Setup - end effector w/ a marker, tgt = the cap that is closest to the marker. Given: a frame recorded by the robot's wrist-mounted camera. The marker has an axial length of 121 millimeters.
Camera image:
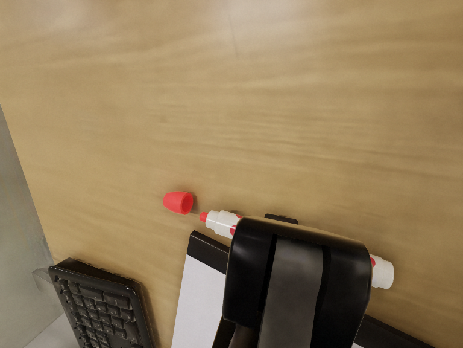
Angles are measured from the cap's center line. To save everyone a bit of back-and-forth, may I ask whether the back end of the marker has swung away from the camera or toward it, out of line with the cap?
Away

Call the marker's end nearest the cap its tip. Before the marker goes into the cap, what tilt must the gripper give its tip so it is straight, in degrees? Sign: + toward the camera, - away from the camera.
-5°

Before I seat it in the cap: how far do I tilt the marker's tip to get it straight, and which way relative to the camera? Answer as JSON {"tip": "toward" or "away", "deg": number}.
{"tip": "away", "deg": 5}

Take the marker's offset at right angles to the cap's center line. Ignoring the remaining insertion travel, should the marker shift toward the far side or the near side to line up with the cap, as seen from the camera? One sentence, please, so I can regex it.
It should shift toward the far side.

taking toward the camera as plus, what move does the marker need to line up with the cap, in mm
-3.0 mm

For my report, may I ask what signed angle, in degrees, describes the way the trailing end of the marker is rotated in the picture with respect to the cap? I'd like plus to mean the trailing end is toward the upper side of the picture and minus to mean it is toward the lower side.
-5°

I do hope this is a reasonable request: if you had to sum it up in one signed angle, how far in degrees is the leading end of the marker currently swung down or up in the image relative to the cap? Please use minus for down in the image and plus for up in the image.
+5°

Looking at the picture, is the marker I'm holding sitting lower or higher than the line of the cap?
lower

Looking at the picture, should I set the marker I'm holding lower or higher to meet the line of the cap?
higher
